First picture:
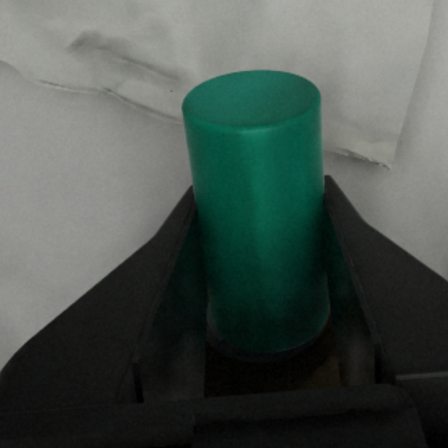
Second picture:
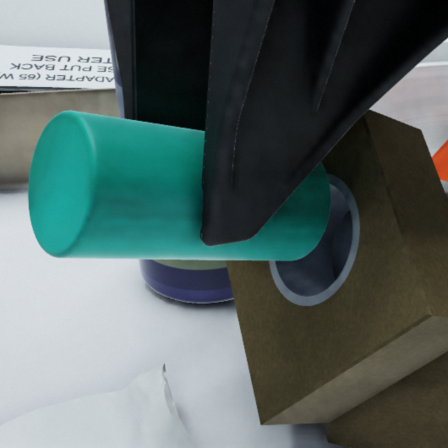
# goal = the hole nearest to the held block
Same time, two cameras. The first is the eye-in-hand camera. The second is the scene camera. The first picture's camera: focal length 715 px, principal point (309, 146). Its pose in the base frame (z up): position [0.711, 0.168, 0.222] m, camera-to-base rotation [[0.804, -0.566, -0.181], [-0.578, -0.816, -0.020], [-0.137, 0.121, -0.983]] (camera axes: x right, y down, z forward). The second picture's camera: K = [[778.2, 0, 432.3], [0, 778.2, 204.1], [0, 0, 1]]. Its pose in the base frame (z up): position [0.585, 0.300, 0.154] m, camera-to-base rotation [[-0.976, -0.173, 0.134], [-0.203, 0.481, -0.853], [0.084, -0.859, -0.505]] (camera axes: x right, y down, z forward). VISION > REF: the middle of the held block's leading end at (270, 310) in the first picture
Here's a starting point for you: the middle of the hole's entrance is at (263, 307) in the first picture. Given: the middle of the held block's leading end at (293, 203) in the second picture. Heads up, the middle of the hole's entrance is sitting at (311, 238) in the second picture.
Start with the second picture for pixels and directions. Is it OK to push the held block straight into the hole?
No. Tilt the held block's rear end 7° up in the image, pivoting on its leading end. Shift the held block 8.0 mm down in the image and 1.2 mm closer to the camera. Then guide it straight in.
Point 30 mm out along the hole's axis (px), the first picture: (256, 224)
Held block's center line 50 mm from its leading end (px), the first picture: (254, 137)
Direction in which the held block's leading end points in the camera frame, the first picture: [0.05, 0.87, 0.49]
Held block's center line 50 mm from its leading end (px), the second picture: (105, 187)
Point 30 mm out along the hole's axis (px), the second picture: (215, 219)
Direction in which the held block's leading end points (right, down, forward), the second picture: [0.65, 0.06, 0.76]
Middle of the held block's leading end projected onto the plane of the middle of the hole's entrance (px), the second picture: (315, 208)
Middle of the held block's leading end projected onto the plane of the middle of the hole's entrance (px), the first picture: (272, 330)
